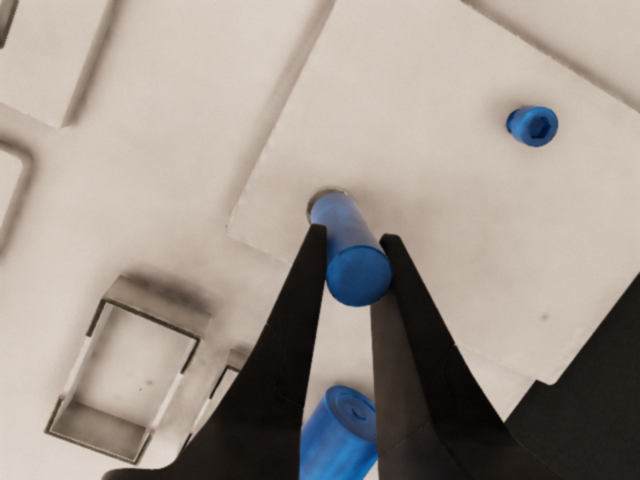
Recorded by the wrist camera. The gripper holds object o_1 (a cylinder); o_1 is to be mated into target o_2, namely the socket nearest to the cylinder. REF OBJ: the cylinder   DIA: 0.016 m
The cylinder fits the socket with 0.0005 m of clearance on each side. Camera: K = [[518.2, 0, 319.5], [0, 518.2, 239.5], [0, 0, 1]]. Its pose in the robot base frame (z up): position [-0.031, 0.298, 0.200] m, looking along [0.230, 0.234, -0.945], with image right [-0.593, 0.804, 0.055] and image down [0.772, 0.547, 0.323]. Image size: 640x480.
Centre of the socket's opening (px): (330, 212)
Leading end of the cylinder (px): (334, 215)
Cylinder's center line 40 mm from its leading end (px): (354, 263)
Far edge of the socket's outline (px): (336, 234)
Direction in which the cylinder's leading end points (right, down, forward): [-0.09, -0.34, 0.94]
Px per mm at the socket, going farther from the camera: 2.7
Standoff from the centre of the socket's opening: 19.2 mm
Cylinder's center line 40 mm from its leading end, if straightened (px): (347, 260)
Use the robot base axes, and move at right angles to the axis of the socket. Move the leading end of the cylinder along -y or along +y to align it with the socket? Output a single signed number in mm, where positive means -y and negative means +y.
-2.5
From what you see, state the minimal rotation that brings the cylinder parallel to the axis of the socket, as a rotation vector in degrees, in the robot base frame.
[2, 0, 0]
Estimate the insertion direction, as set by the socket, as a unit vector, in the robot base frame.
[0.00, 0.00, -1.00]
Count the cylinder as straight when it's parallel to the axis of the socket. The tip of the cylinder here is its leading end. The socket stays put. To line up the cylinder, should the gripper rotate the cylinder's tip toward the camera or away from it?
Rotate the tip 2° away from the camera.
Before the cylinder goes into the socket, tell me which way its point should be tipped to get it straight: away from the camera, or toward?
Away
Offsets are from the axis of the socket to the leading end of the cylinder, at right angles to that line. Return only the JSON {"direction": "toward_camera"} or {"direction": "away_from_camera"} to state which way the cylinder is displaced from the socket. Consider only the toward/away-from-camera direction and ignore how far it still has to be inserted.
{"direction": "toward_camera"}
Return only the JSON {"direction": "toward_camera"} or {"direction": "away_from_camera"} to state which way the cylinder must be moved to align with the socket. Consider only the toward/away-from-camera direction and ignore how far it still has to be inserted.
{"direction": "away_from_camera"}
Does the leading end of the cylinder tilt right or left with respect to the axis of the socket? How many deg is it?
Left, 2 degrees
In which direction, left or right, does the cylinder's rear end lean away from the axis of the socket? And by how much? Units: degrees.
Right, 2 degrees
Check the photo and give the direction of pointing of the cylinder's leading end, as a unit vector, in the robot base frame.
[0.01, -0.04, -1.00]
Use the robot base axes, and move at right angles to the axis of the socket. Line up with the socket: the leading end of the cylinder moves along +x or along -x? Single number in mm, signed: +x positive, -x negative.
3.3
